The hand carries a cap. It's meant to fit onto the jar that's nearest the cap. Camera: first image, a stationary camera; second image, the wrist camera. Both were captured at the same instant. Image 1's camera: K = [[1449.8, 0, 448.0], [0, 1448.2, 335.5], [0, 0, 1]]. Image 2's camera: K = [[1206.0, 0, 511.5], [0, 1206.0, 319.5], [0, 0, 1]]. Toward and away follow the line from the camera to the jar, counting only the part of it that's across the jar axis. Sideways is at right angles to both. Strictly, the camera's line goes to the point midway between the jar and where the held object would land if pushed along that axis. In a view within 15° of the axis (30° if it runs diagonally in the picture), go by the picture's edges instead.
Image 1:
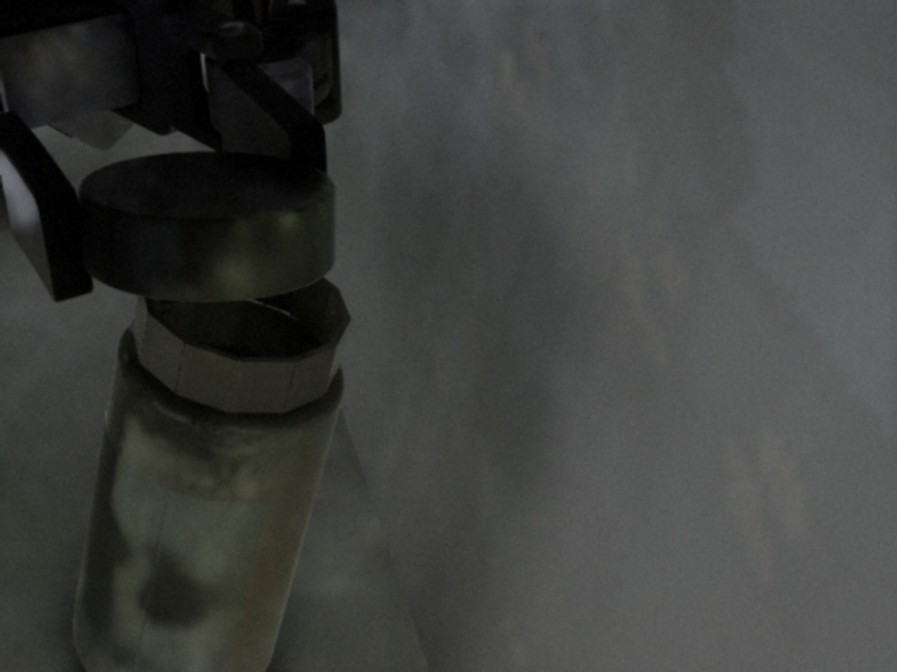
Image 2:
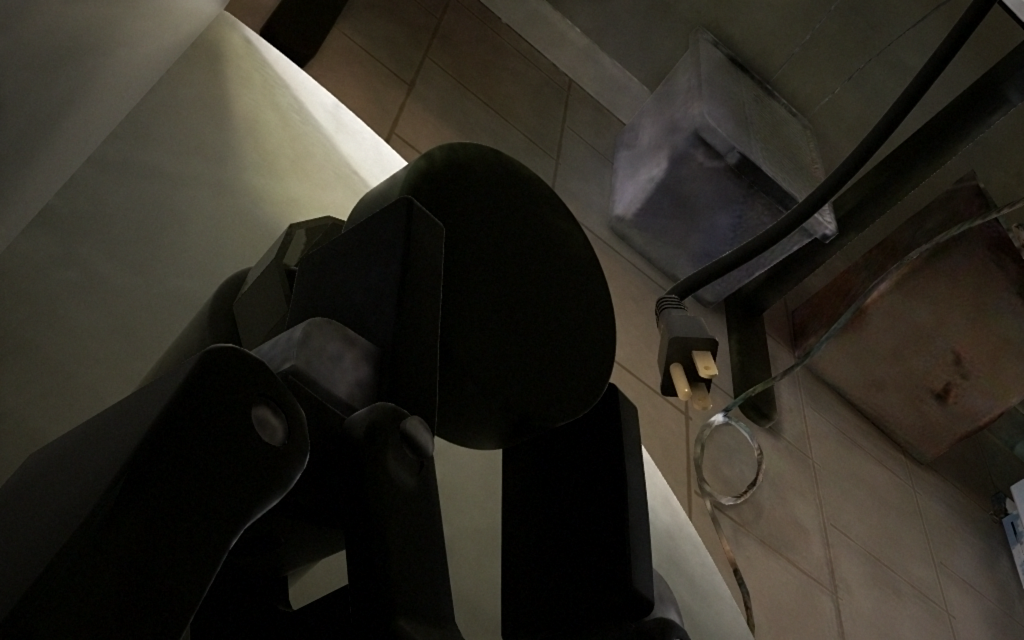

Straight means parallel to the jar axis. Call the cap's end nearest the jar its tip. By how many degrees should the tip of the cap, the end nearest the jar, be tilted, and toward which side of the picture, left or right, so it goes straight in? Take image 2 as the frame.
11.4° to the right

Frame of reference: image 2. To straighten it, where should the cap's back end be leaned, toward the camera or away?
It should be leaned away from the camera.

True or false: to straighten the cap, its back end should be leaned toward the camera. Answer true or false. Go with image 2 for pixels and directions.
false
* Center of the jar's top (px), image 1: (247, 299)
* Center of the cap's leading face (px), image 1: (211, 260)
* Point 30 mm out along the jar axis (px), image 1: (277, 156)
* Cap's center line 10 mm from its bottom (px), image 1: (209, 206)
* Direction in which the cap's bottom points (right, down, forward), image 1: [-0.04, 0.93, 0.38]
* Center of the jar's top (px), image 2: (382, 311)
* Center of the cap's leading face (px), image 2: (451, 312)
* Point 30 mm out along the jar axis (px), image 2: (505, 183)
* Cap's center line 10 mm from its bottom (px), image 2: (496, 288)
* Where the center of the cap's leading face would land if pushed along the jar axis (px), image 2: (421, 343)
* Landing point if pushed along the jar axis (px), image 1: (204, 295)

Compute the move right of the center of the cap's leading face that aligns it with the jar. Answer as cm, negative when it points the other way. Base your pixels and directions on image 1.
0.77

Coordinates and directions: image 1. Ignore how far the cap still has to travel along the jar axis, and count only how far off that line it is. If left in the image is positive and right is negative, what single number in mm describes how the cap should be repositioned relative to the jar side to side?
-7.7 mm

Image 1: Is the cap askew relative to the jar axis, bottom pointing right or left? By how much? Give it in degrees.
11.4° right

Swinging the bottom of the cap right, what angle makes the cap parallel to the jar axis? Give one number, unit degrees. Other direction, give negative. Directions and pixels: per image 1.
-11.4
